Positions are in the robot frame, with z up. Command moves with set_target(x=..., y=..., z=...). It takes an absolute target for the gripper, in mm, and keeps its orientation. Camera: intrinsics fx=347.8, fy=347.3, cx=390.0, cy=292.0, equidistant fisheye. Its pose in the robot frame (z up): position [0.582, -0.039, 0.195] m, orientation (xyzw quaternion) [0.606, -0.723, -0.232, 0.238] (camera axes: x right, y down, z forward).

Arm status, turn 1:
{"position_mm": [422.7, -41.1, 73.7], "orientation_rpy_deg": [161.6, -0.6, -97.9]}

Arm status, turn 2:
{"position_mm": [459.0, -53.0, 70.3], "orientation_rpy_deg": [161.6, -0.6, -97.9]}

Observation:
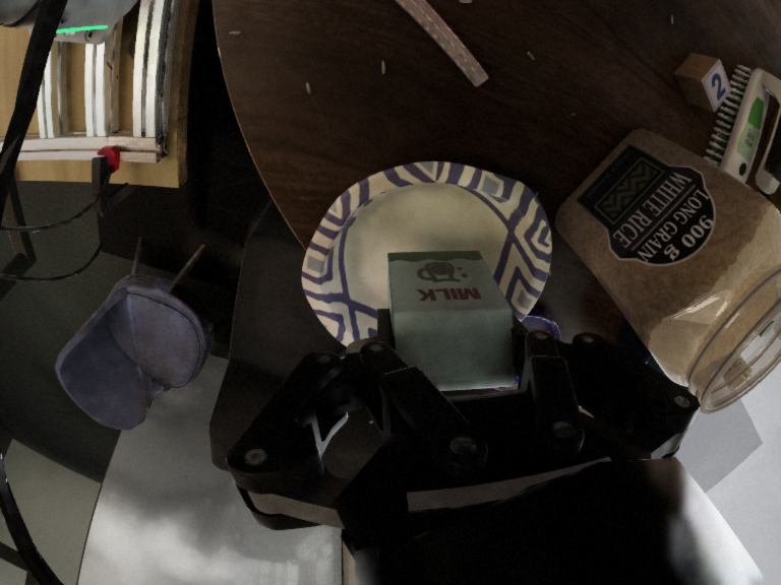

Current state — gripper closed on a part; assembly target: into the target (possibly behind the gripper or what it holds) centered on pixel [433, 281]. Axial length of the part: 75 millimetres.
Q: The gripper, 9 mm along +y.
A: set_target(x=459.0, y=-44.0, z=70.3)
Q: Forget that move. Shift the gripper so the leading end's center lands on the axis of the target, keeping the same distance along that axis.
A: set_target(x=460.0, y=-55.3, z=70.3)
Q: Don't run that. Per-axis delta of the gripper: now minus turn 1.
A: [36.3, -11.9, -3.4]
